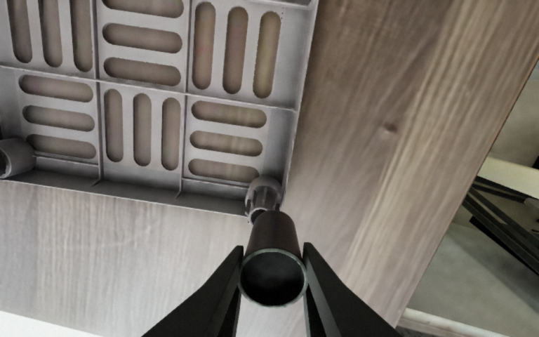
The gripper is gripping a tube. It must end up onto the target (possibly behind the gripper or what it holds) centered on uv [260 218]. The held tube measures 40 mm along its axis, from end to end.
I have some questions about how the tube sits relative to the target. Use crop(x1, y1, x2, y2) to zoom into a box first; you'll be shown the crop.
crop(190, 180, 320, 310)
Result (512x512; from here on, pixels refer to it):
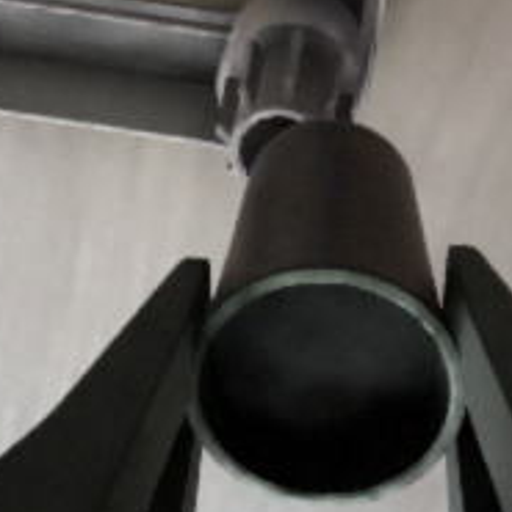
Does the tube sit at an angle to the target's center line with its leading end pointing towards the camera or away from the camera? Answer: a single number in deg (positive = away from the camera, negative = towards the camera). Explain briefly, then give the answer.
If it were straight, the tube would be seen about 29° from end-on
It's seen about 29° from end-on
Its tail end leans 29 - 29 = 0°
=> 0
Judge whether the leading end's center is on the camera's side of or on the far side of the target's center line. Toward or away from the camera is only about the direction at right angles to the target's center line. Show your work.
Leading end at (330, 190), target at (278, 152)
Gap along the axis ≈ 4.8 mm
Pushed straight on, it lands at (331, 173)
Its miss has a component of 14.9 px away from the camera
Scale that way ≈ 6.37 px/mm
Offset = 14.9 / 6.37 = 2.3 mm
=> far side
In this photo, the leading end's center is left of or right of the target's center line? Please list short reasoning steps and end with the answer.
Leading end at (330, 190), target at (278, 152)
Gap along the axis ≈ 4.8 mm
Pushed straight on, it lands at (331, 173)
Its miss has a component of 54.8 px right
Scale that way ≈ 7.09 px/mm
Offset = 54.8 / 7.09 = 7.7 mm
=> right
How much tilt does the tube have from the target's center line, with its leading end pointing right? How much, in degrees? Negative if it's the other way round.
0
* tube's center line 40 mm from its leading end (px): (323, 394)
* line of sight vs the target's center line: 28°
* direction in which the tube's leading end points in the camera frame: [0.03, -0.27, 0.96]
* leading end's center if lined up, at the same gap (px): (275, 168)
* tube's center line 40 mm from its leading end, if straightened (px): (320, 396)
